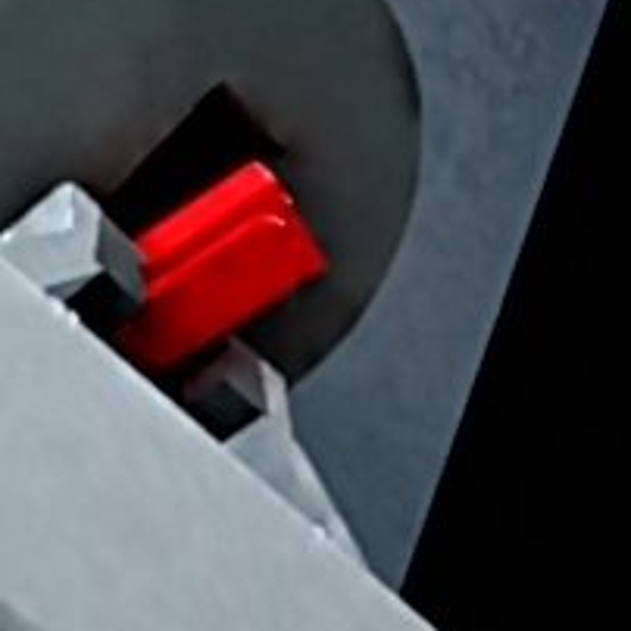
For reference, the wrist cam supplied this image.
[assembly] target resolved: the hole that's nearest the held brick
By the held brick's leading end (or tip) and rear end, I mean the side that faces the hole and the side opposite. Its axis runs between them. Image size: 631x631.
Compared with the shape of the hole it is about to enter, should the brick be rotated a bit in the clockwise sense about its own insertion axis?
No
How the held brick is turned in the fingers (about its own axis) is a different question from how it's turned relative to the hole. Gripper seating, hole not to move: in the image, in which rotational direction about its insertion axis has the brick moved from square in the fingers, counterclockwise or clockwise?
Clockwise
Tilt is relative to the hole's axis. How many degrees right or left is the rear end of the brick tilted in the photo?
10° left.
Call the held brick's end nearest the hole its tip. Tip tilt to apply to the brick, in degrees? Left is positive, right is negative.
+10°
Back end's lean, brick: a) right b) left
b
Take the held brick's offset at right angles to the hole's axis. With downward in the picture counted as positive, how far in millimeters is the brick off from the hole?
+9.1 mm
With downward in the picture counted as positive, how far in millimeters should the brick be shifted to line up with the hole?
-9.1 mm
